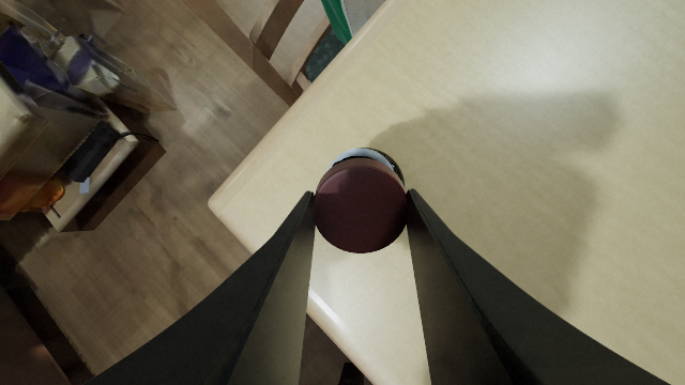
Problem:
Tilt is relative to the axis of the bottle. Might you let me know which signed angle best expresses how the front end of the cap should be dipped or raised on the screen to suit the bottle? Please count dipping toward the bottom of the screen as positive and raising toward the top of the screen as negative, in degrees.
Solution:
+24.8°

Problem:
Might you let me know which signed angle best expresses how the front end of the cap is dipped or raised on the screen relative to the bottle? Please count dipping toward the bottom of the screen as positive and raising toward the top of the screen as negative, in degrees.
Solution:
-24.8°

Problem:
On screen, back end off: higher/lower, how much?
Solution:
Lower, 24.8°

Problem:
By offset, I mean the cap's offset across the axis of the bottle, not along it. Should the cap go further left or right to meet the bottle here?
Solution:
left

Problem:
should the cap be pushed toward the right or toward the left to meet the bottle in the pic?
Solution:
toward the left

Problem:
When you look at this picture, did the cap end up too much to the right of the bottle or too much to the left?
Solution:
right

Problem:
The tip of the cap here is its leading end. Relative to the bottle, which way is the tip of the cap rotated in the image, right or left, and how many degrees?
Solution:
Left, 6.0 degrees

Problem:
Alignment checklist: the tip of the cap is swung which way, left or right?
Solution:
left

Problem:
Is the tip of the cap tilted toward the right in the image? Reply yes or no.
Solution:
no

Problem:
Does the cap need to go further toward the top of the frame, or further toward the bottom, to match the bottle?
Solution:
Further toward the top

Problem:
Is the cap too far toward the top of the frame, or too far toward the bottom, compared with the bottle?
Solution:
Too far toward the bottom
